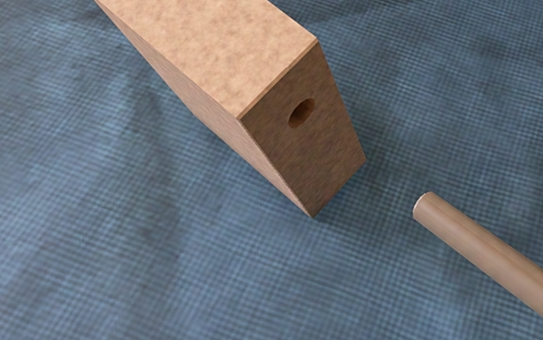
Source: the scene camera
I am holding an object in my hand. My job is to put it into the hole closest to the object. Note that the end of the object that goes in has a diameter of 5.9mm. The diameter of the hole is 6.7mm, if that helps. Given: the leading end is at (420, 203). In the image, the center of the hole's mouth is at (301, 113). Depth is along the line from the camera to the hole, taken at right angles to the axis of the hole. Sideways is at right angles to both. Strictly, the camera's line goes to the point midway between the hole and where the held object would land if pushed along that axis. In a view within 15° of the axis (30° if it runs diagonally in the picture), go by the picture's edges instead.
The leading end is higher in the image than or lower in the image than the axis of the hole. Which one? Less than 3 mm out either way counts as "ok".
ok

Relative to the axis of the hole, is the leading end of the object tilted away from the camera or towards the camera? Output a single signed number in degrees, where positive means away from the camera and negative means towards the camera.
5

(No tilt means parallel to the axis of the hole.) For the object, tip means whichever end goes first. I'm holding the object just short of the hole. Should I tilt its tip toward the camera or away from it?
Toward the camera.

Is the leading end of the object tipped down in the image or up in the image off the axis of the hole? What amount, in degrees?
down, 3 deg

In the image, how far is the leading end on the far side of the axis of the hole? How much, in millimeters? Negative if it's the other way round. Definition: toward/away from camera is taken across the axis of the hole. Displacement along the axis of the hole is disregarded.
-6.3
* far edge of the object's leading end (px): (425, 206)
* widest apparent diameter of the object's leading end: 32 px
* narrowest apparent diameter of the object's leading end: 11 px
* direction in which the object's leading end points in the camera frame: [-0.77, -0.48, 0.42]
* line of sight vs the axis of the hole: 65 deg
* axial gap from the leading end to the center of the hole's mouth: 29.3 mm
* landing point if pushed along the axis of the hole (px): (292, 99)
